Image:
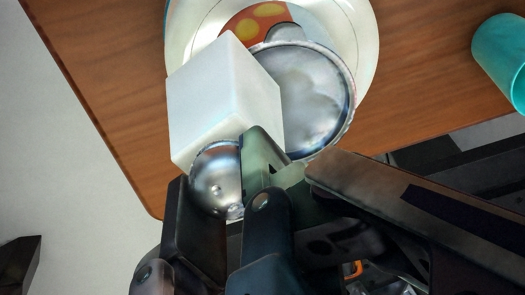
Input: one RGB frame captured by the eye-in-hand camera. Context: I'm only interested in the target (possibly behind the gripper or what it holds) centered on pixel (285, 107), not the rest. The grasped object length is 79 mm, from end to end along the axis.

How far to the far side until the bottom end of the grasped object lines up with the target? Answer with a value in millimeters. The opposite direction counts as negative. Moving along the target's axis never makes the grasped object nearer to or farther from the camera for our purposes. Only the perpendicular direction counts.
+17
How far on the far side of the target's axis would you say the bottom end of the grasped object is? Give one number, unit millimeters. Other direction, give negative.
-17
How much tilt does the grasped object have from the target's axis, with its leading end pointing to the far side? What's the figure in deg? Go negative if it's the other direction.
-2
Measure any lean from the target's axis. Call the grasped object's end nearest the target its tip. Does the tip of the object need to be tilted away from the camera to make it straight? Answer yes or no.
yes
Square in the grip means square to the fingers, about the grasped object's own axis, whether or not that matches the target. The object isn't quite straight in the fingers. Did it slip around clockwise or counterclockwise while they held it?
It slipped around counterclockwise, 2 degrees.
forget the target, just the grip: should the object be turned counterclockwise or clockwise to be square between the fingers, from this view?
clockwise
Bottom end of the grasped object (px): (223, 82)
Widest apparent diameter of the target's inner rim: 130 px
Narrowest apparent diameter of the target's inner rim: 113 px
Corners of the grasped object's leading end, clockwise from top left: (163, 78), (228, 27), (281, 86), (218, 132)
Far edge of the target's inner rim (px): (292, 160)
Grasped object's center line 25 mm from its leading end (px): (224, 112)
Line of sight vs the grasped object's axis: 27 deg
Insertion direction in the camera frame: [-0.09, -0.54, 0.84]
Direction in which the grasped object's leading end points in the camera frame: [-0.08, -0.56, 0.82]
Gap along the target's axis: 1 mm
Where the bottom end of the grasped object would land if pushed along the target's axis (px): (223, 81)
